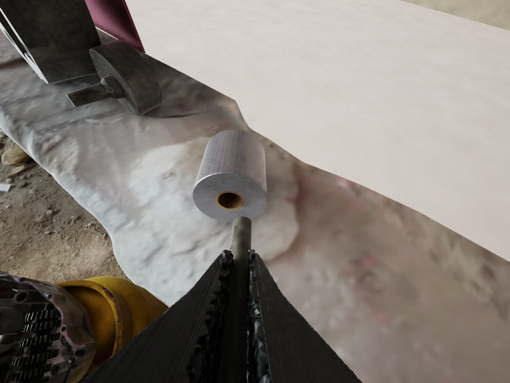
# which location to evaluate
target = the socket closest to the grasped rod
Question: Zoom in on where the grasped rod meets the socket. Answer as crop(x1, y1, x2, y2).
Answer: crop(200, 150, 330, 280)
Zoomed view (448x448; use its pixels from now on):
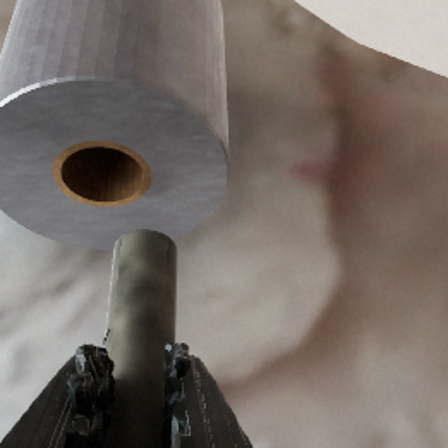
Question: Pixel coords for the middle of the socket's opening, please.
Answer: x=102, y=175
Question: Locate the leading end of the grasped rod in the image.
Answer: x=146, y=247
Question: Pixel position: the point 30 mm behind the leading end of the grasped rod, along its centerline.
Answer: x=135, y=417
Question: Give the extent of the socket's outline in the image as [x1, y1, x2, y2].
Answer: [60, 147, 143, 202]
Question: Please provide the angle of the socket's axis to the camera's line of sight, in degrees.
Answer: 49°
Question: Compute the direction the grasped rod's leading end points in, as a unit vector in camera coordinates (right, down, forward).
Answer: [0.01, -0.69, 0.73]
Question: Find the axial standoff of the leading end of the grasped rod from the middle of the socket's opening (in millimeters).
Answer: 15 mm
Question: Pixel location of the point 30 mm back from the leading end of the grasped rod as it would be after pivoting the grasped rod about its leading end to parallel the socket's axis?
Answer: x=135, y=420
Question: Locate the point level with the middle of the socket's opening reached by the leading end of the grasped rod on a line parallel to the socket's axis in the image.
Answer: x=150, y=180
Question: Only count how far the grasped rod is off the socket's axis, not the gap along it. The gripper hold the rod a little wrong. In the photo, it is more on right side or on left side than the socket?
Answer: Right side
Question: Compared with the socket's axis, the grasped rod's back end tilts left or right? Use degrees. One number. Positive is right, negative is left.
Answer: 0
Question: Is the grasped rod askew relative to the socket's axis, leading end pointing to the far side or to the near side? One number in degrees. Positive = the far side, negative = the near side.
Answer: 2
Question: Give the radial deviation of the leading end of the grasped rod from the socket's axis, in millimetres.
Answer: 9 mm
